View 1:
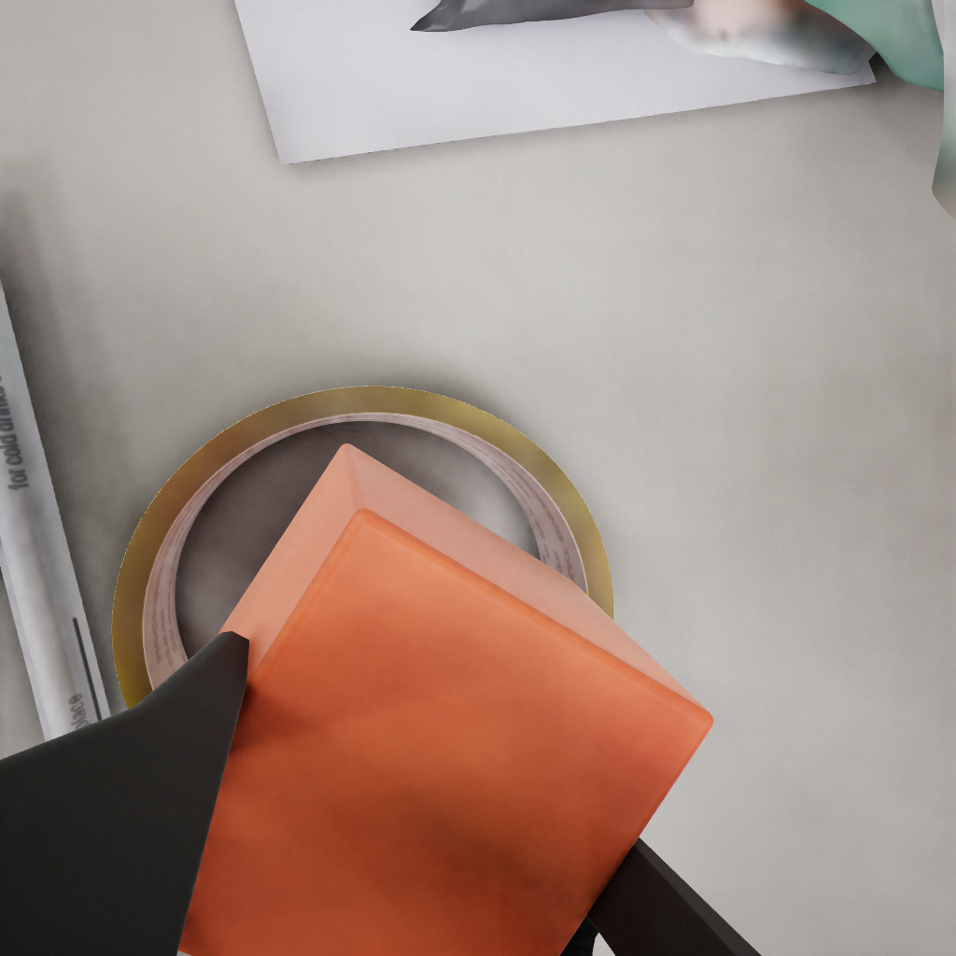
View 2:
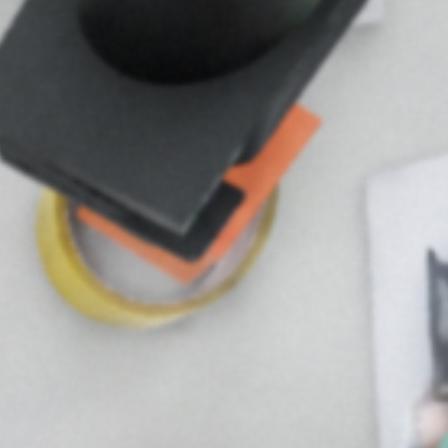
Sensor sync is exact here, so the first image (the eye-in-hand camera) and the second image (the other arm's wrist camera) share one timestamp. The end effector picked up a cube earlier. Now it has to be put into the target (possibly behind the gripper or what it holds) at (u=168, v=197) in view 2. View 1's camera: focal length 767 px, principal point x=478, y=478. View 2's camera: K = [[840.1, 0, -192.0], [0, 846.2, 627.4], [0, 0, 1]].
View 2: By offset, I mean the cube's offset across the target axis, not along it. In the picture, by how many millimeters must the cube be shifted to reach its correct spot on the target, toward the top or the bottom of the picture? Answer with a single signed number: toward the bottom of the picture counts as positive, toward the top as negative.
-1 mm

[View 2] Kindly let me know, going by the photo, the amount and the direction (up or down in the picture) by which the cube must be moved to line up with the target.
Up, 1 mm

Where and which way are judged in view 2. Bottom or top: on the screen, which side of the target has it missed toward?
bottom

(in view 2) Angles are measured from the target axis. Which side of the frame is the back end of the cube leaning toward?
Left

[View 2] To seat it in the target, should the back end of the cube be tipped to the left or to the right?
right

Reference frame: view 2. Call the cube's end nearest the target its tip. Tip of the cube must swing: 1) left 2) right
1

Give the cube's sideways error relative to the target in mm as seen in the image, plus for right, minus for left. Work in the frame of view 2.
-1 mm

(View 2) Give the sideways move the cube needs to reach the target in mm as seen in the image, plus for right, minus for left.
+1 mm

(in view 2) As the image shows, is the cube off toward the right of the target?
No
